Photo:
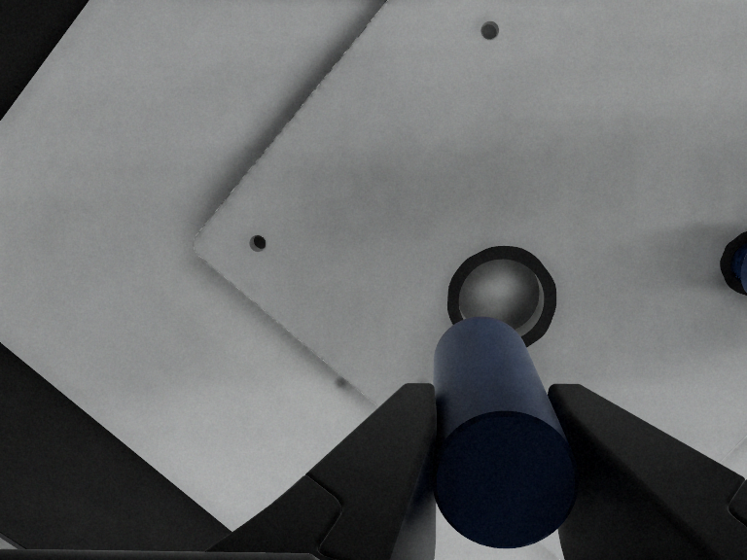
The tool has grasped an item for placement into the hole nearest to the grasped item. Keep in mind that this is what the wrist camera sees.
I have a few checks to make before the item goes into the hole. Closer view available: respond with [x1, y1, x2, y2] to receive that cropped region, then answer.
[270, 150, 680, 560]
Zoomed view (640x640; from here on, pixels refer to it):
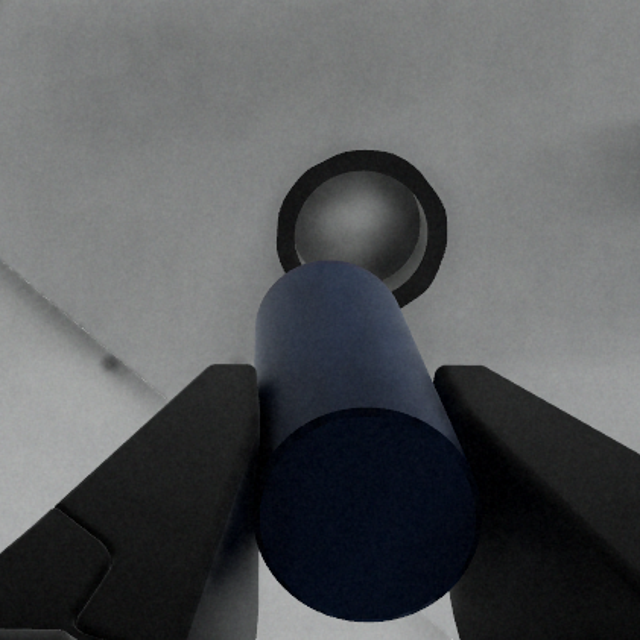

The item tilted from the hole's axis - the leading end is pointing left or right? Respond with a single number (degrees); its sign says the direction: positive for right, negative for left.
1

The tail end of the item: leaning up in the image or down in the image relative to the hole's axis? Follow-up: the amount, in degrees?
Up, 1 deg

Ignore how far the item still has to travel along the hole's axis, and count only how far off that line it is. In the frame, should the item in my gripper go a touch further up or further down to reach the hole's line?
up
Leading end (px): (328, 331)
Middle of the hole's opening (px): (361, 236)
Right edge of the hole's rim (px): (429, 237)
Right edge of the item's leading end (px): (403, 332)
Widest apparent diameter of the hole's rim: 134 px
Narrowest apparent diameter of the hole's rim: 130 px
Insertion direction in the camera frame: [0.06, -0.17, 0.98]
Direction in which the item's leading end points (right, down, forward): [0.08, -0.16, 0.98]
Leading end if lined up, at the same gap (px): (384, 286)
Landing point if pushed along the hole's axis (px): (315, 274)
